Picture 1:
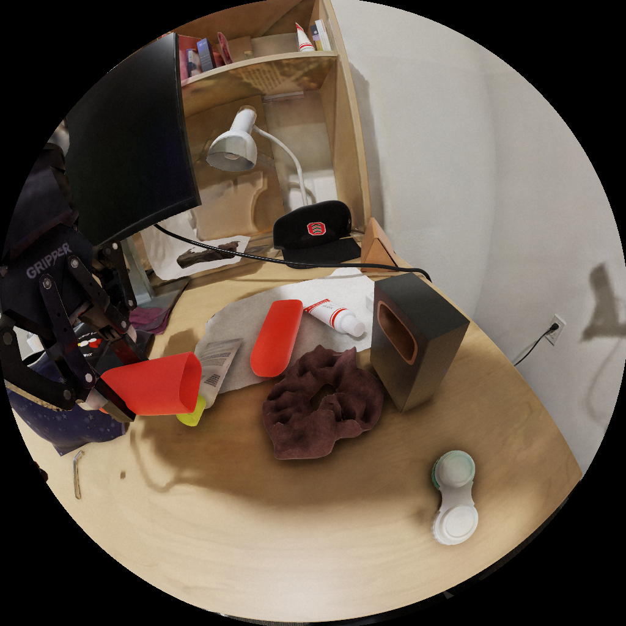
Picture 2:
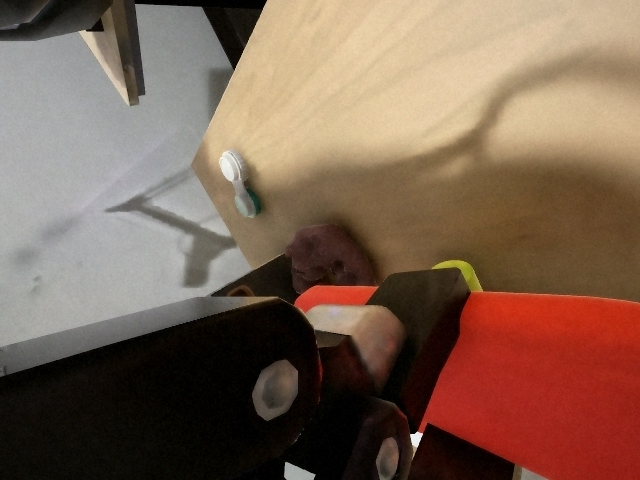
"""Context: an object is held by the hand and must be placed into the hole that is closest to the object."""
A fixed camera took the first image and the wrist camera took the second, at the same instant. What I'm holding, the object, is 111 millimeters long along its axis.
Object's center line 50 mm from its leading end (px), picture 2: (419, 354)
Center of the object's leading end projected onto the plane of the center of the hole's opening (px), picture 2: (245, 317)
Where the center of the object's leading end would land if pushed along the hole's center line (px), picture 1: (392, 322)
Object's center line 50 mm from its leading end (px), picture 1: (138, 387)

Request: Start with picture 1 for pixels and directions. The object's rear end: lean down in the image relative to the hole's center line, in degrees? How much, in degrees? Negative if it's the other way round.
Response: -3.6
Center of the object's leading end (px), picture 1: (191, 380)

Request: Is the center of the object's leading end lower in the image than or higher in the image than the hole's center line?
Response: Higher

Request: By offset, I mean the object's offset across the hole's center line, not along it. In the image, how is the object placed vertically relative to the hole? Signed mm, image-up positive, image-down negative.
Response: +5.6 mm
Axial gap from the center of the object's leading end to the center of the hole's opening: 133.4 mm
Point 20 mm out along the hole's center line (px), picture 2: (254, 312)
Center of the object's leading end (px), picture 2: (323, 329)
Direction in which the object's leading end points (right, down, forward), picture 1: [0.97, -0.22, 0.04]
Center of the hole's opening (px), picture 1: (395, 331)
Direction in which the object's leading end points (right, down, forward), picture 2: [-0.57, 0.14, 0.81]
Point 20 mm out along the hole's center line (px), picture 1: (367, 340)

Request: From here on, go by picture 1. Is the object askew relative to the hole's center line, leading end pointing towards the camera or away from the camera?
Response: Towards

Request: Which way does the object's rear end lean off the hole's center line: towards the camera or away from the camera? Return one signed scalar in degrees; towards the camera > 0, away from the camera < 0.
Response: -4.1
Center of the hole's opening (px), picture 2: (247, 311)

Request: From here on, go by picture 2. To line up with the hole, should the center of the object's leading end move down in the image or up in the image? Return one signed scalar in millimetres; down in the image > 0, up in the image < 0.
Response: -5.6

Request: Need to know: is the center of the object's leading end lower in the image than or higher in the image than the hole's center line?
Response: Lower

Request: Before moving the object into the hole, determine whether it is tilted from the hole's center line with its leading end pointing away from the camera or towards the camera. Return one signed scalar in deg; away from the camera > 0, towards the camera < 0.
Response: -4.0

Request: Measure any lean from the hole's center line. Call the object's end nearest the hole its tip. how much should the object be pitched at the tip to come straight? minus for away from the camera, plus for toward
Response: -4.0°

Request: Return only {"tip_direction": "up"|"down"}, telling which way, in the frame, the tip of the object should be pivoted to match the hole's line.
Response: {"tip_direction": "down"}

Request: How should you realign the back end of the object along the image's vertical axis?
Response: Tilt it up
